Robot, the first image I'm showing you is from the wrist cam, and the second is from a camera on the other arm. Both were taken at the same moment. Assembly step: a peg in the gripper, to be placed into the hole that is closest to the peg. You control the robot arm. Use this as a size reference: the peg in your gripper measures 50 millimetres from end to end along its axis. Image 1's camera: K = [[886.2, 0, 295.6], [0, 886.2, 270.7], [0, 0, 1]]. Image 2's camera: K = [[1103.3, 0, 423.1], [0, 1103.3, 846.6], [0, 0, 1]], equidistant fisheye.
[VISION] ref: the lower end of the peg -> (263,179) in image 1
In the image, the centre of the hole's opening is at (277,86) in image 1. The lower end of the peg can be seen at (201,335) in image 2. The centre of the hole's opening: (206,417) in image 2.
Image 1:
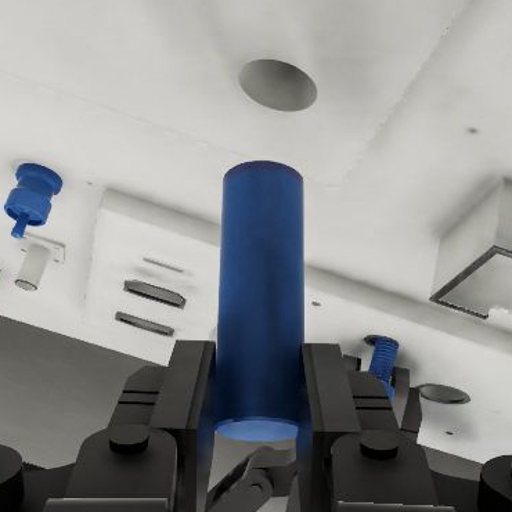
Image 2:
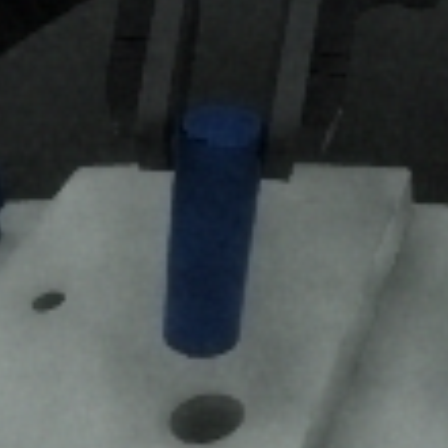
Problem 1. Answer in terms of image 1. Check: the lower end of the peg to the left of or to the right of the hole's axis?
Right
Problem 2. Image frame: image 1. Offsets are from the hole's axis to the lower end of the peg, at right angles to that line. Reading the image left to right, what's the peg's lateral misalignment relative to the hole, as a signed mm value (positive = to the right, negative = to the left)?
+2.5 mm
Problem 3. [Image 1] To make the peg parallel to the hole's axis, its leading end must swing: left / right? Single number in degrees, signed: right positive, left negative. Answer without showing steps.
+13
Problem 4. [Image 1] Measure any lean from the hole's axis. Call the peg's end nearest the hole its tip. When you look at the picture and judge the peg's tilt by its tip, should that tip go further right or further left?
The tip should go further right.
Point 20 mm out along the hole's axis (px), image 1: (254,166)
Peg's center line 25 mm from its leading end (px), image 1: (260,297)
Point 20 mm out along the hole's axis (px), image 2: (191,347)
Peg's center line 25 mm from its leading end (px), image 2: (209,236)
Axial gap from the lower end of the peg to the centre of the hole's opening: 2.26 cm
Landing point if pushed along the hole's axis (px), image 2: (217,415)
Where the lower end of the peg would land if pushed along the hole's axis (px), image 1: (289,88)
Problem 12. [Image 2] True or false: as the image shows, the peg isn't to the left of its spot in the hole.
True
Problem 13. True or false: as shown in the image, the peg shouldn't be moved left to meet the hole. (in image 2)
False
